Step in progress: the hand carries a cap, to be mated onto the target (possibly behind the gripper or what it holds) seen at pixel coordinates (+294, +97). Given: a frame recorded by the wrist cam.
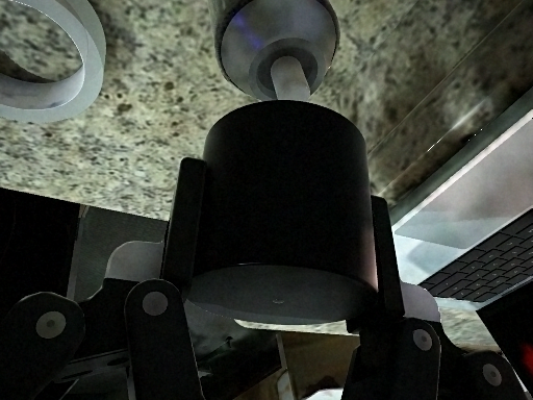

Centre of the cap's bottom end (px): (284,156)
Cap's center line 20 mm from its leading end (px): (282,211)
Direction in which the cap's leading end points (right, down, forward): [0.06, -0.86, 0.51]
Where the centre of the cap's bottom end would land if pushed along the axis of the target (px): (270,104)

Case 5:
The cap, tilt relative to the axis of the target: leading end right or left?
Right

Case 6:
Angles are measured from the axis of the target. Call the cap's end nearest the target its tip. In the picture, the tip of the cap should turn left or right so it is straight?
left

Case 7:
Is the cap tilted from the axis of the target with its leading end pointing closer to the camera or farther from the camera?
Closer

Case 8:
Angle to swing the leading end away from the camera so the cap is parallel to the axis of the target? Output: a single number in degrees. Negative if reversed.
+4
